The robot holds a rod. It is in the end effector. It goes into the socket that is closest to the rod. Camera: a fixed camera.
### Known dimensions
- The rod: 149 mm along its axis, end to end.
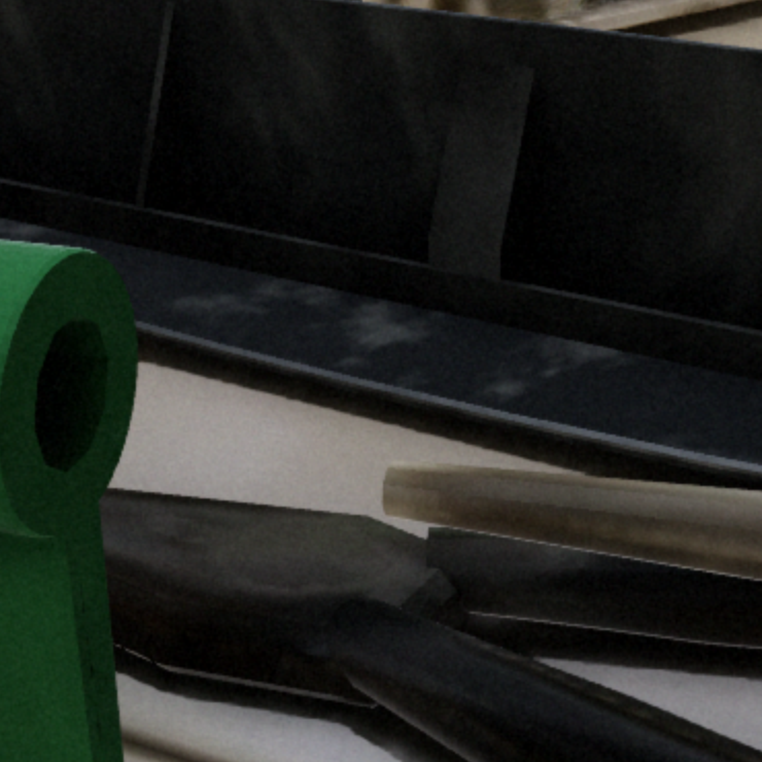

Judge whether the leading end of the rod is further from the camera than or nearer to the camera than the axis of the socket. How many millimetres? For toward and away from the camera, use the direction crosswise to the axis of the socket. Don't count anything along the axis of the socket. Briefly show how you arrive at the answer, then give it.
Leading end at (391, 488), socket at (72, 392)
Gap along the axis ≈ 25.7 mm
Pushed straight in, it lands at (76, 443)
Its miss has a component of 11.8 px further from the camera
Scale that way ≈ 6.15 px/mm
Offset = 11.8 / 6.15 = 1.9 mm
Answer: 1.9 mm further
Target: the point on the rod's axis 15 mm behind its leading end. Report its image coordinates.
(593, 514)
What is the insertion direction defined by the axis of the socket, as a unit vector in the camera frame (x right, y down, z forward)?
[-0.94, -0.07, 0.33]
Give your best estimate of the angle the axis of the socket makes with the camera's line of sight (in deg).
62
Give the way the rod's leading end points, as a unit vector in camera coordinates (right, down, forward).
[-0.93, -0.06, 0.36]
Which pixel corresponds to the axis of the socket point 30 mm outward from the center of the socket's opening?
(448, 442)
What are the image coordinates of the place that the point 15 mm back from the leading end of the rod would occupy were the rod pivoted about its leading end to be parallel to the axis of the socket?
(595, 517)
